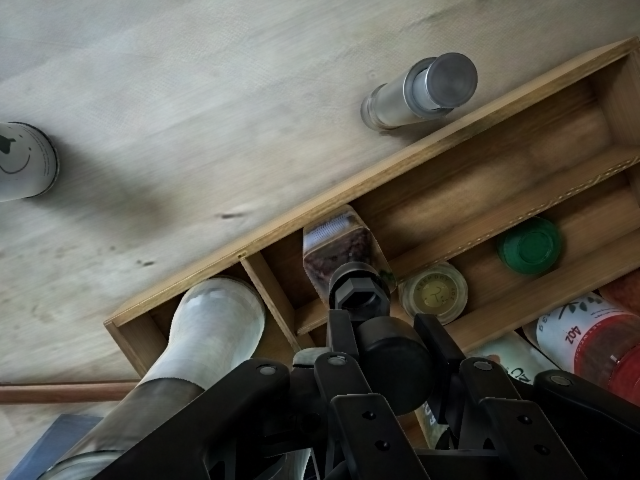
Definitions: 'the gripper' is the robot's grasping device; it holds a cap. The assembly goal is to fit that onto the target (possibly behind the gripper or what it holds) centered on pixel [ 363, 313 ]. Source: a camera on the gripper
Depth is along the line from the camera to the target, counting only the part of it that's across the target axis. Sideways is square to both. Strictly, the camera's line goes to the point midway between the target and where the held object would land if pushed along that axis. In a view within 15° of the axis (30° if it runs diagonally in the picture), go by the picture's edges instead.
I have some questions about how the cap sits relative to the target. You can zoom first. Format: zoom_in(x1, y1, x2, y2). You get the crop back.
zoom_in(300, 250, 470, 420)
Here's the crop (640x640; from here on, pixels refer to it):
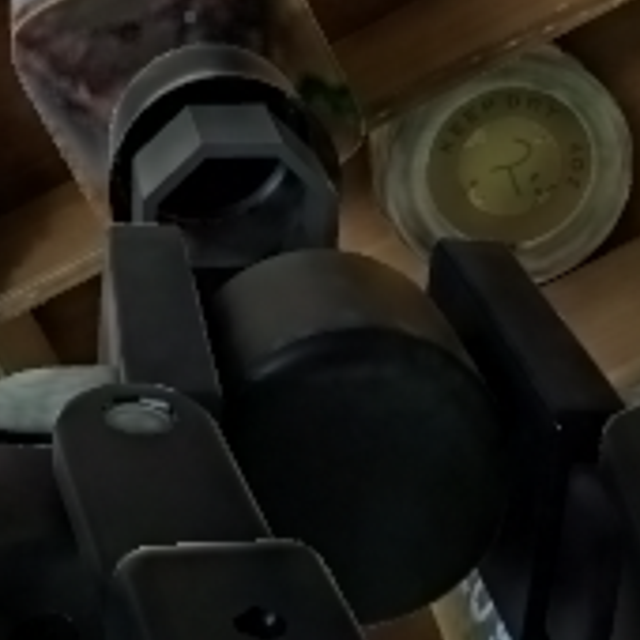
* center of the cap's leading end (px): (315, 384)
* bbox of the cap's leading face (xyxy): [173, 249, 458, 514]
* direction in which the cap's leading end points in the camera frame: [-0.04, -0.22, 0.97]
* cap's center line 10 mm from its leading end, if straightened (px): (335, 436)
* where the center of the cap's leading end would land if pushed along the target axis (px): (277, 286)

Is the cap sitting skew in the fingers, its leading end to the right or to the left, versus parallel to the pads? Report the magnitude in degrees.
0 degrees

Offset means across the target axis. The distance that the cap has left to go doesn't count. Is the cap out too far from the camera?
Yes
